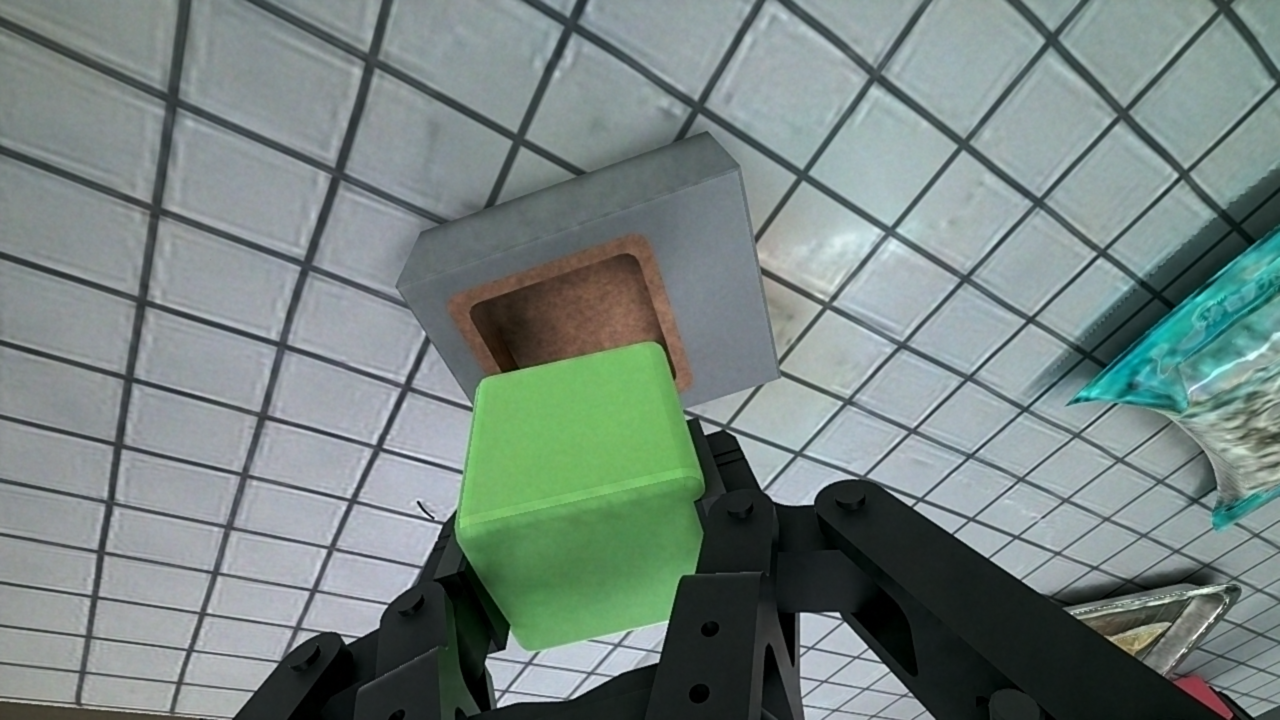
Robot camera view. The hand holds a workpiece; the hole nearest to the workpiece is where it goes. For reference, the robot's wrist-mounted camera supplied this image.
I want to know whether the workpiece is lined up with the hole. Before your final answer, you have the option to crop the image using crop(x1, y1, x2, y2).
crop(340, 140, 890, 690)
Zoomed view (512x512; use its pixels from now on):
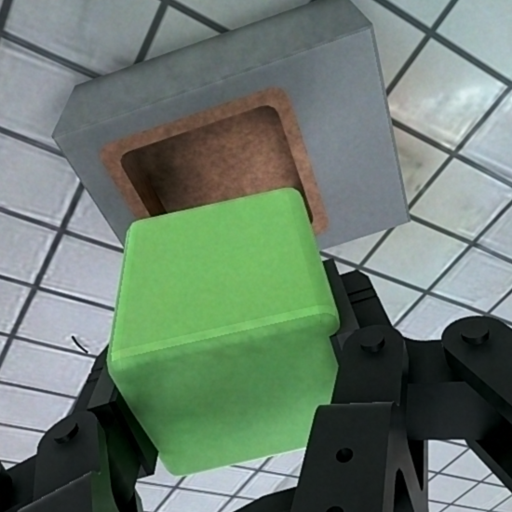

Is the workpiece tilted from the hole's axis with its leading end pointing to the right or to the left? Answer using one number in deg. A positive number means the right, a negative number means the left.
0

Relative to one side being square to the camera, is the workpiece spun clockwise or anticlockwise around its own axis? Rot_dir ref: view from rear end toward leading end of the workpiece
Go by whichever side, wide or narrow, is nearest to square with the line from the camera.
anticlockwise

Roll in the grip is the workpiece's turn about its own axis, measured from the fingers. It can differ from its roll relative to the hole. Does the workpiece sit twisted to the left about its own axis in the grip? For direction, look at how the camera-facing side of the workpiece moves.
no

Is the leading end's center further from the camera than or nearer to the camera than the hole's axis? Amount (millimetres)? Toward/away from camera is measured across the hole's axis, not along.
2.5 mm further

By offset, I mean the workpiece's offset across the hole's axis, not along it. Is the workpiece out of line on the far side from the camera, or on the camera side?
On the far side from the camera, 2.5 mm.

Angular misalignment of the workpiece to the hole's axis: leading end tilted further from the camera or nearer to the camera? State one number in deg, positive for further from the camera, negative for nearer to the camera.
0

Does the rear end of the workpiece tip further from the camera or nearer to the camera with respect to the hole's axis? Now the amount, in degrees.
0 degrees

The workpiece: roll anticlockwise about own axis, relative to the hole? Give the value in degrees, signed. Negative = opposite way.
-7
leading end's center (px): [230, 262]
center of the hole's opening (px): [223, 193]
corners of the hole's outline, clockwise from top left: [115, 155], [274, 101], [316, 225], [180, 268]
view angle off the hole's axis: 34 degrees
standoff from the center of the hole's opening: 34.8 mm
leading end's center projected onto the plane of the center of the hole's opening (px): [225, 198]
